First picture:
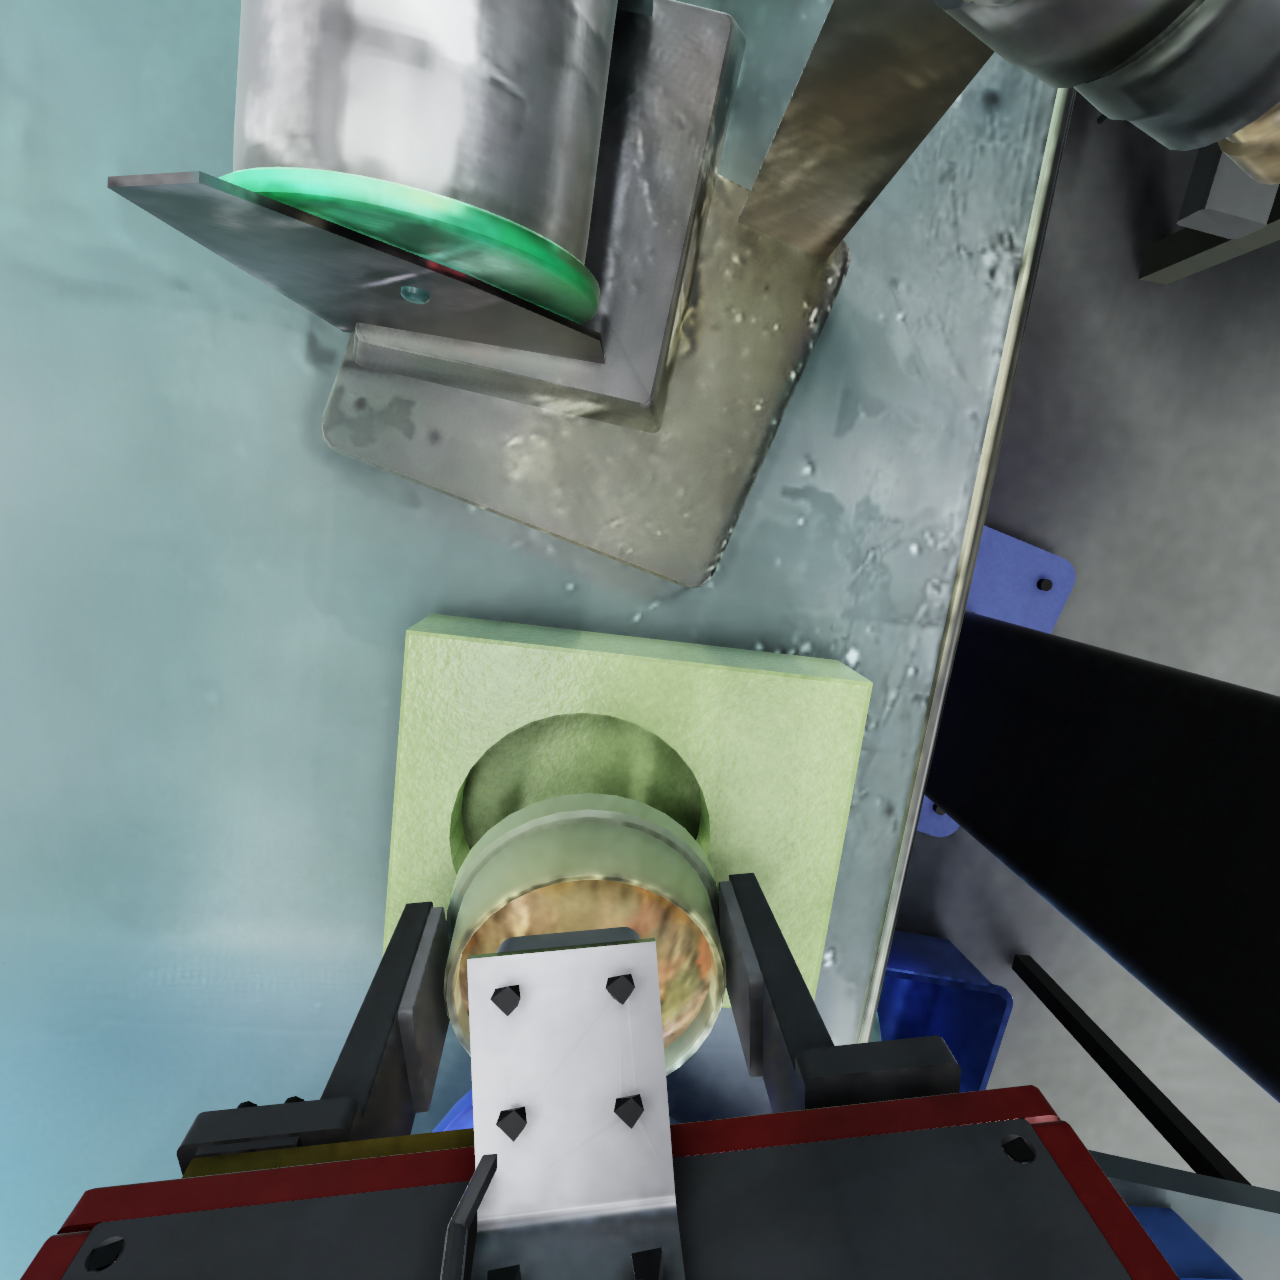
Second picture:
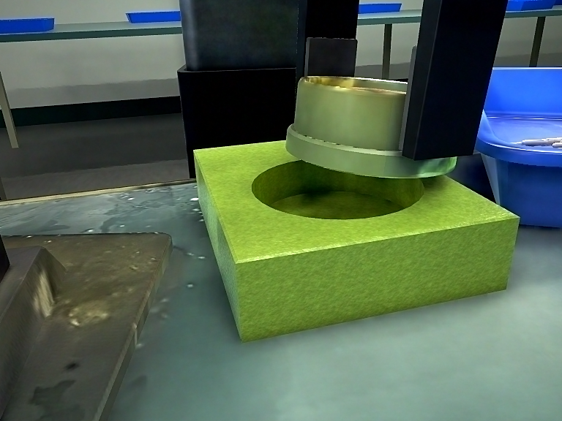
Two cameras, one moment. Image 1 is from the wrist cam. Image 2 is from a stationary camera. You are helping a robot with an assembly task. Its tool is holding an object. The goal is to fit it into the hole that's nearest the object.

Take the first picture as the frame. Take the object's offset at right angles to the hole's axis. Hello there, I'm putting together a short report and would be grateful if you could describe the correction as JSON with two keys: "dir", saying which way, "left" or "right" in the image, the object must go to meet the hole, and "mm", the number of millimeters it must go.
{"dir": "left", "mm": 2.2}
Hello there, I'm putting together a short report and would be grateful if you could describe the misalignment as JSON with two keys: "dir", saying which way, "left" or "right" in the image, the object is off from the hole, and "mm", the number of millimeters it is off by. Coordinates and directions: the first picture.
{"dir": "right", "mm": 2.2}
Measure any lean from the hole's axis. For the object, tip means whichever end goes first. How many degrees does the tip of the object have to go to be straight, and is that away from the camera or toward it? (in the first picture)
7°, away from the camera
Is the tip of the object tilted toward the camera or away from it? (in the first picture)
toward
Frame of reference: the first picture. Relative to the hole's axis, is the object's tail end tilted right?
Yes
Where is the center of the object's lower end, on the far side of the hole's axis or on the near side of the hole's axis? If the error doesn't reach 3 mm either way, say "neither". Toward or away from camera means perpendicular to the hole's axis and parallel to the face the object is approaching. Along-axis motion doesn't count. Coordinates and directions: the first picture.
Far side
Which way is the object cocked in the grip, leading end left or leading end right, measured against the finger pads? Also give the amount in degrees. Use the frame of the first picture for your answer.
0°
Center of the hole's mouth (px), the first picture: [581, 838]
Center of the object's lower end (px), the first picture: [586, 909]
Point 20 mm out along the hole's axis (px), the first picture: [579, 872]
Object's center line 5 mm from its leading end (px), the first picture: [586, 921]
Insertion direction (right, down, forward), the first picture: [-0.06, -0.18, 0.98]
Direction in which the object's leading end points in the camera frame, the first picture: [-0.08, -0.30, 0.95]
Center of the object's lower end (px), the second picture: [367, 156]
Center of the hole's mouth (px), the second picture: [336, 183]
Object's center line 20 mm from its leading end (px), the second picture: [374, 111]
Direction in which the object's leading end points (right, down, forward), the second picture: [-0.08, 0.94, 0.34]
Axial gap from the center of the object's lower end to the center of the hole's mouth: 9.6 mm
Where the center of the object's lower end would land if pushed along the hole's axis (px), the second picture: [366, 176]
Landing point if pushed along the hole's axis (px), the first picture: [586, 891]
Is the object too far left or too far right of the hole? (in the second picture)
right
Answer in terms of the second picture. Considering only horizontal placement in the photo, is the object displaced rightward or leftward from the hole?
It's displaced rightward.
